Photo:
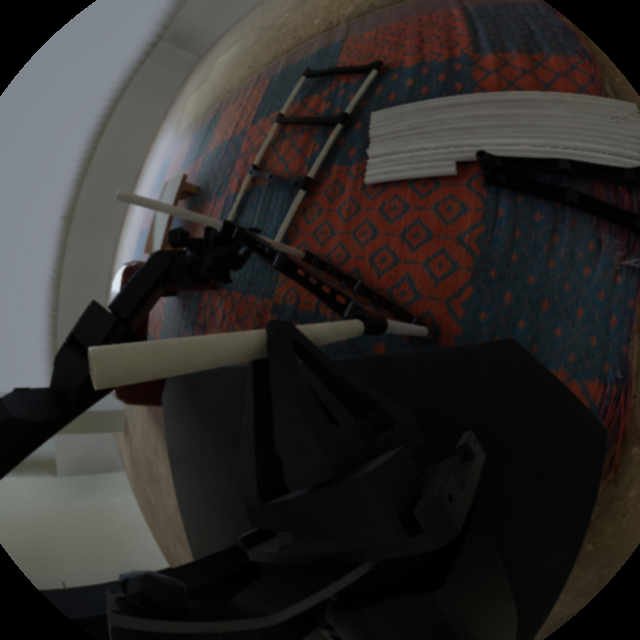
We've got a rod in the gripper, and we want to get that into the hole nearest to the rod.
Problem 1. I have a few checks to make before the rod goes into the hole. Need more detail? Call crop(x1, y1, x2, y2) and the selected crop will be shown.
crop(300, 280, 400, 380)
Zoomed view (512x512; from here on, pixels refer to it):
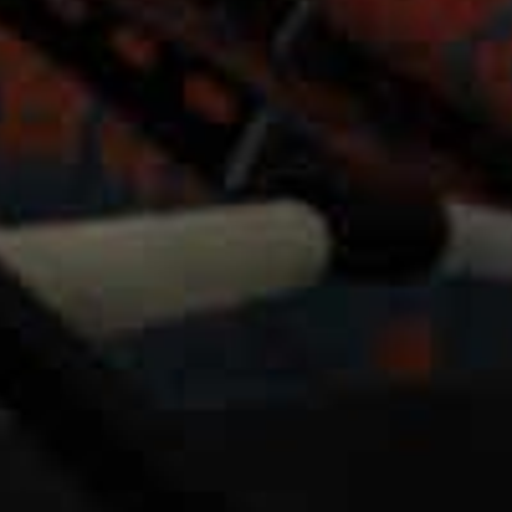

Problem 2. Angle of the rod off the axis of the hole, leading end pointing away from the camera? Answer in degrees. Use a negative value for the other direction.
6

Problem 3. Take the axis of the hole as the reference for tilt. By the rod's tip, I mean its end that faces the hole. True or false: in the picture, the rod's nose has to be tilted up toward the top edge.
False

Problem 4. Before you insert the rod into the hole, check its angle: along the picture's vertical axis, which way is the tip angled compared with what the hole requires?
Up

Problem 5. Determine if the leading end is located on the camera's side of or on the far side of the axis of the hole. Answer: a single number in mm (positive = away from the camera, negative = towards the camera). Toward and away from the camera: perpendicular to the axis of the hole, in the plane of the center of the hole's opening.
-2.4

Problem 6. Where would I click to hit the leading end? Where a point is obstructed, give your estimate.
[290, 245]

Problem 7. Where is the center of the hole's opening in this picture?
[301, 216]

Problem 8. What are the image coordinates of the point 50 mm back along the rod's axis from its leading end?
[108, 276]

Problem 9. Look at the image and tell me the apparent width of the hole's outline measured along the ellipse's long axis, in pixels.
87 px

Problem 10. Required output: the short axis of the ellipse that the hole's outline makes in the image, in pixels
73 px

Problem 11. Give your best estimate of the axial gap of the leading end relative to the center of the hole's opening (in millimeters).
6.3 mm

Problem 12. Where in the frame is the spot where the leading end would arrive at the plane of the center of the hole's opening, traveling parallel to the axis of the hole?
[311, 248]

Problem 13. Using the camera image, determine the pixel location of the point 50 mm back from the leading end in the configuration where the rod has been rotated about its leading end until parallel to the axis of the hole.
[77, 220]

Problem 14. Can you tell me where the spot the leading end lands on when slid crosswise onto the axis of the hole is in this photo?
[280, 213]
